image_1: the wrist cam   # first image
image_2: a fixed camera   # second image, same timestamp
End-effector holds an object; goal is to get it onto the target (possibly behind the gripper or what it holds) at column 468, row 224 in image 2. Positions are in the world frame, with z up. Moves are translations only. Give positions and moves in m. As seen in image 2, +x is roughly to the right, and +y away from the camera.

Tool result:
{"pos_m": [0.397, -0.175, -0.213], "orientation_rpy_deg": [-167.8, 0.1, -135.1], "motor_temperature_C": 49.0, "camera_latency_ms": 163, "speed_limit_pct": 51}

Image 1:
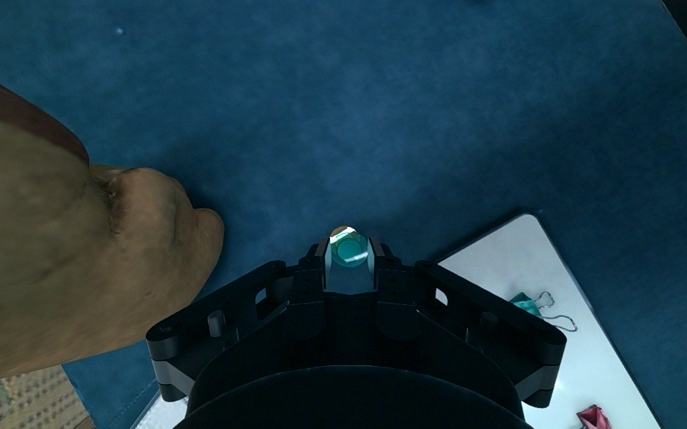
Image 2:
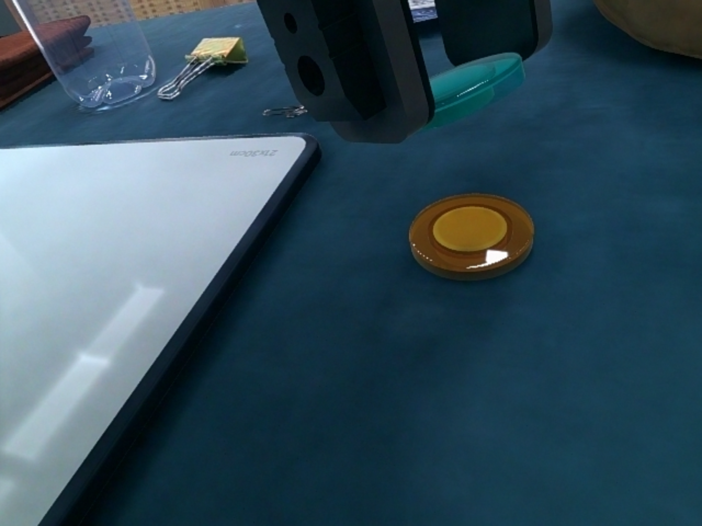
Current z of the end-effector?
-0.213 m
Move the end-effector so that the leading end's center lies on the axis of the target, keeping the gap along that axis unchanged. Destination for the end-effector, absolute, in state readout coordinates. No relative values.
[0.400, -0.172, -0.213]
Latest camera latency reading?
163 ms
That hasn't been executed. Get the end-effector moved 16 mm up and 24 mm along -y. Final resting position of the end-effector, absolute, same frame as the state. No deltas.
[0.397, -0.199, -0.197]
